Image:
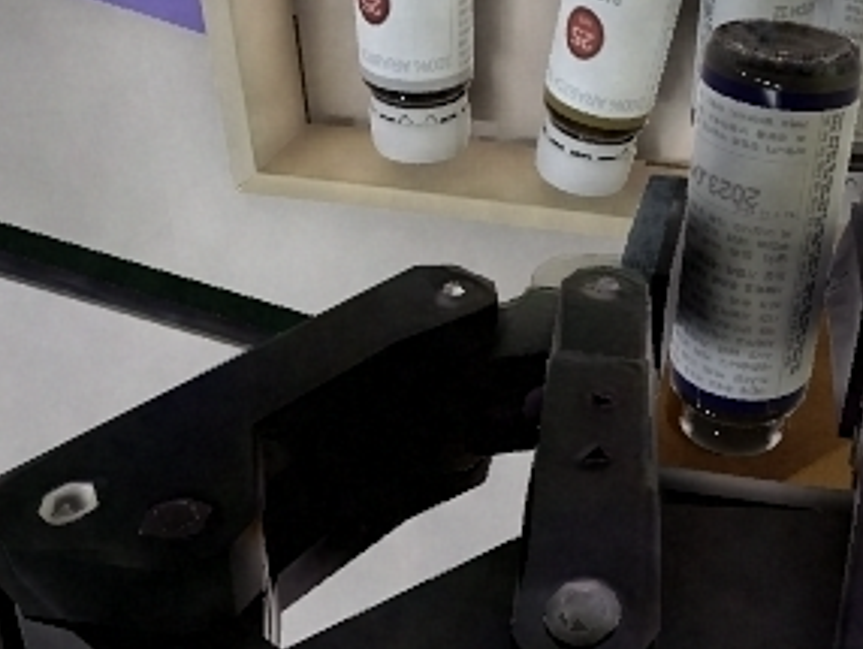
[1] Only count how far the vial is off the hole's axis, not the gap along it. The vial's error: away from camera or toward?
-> Toward the camera.
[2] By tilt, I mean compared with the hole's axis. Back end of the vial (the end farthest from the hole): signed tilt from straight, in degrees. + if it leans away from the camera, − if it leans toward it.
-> 5°
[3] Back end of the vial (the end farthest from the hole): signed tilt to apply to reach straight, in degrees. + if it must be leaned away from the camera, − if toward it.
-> -5°
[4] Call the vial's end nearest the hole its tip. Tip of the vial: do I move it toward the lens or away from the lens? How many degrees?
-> Away from the lens, 5°
